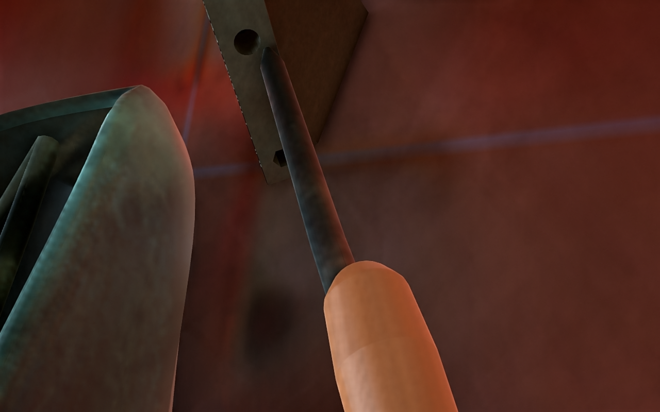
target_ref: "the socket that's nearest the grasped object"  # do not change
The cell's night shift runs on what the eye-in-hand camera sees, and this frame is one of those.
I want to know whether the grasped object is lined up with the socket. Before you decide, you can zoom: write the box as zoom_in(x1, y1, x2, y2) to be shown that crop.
zoom_in(190, 10, 320, 140)
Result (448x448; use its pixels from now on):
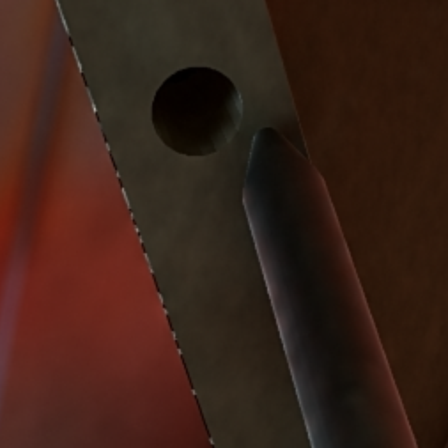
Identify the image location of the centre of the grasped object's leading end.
(267, 140)
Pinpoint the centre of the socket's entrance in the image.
(197, 112)
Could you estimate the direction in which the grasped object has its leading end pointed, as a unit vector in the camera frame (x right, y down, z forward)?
[-0.21, -0.66, 0.73]
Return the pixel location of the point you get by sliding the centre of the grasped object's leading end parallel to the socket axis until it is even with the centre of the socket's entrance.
(265, 135)
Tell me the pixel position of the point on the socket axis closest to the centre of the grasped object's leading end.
(199, 117)
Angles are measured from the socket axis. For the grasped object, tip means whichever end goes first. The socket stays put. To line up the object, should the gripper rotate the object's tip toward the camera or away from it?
Rotate the tip 4° away from the camera.
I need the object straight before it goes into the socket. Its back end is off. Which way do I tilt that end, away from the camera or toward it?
Toward the camera.
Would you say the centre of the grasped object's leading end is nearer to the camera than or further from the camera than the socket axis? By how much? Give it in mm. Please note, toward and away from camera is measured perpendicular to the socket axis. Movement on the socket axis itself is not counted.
Further, 3.5 mm
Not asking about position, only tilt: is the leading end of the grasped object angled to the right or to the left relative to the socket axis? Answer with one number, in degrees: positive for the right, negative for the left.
5
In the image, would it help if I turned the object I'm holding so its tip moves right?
No
